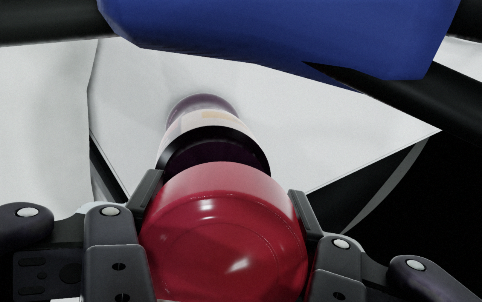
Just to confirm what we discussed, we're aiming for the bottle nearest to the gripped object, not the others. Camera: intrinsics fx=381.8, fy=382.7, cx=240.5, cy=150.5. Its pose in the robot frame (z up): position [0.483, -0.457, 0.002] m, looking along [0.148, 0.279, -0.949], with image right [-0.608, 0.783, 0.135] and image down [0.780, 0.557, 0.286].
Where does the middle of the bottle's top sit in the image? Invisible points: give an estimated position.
(215, 194)

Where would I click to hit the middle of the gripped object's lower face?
(222, 229)

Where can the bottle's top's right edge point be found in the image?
(268, 183)

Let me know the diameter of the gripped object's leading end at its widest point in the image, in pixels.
149 px

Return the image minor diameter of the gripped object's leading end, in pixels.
128 px

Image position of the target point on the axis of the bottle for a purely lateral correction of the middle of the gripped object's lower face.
(220, 220)

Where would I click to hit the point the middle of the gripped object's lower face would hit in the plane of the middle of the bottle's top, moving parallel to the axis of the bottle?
(217, 201)

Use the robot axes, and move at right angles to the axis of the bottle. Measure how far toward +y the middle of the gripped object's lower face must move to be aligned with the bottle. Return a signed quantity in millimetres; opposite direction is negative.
-2.6

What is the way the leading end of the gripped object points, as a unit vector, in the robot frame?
[-0.13, 0.05, -0.99]

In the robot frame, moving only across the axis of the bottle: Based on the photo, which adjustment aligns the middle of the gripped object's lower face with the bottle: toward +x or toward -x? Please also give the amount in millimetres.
-x, 2.1 mm

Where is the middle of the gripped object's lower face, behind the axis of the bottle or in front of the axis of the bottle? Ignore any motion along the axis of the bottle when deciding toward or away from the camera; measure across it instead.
Behind

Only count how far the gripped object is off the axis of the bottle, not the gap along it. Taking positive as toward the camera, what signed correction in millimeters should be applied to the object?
+3.4 mm

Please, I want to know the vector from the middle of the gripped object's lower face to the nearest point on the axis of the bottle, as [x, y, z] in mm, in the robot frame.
[-2.1, -2.6, 0.0]

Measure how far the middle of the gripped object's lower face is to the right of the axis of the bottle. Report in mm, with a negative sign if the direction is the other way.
0.3

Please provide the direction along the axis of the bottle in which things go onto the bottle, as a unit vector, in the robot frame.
[0.00, 0.00, -1.00]

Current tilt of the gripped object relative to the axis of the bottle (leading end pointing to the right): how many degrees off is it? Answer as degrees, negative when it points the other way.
7

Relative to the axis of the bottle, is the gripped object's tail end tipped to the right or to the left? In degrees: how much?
Left, 7°

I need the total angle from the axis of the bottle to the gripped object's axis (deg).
8°
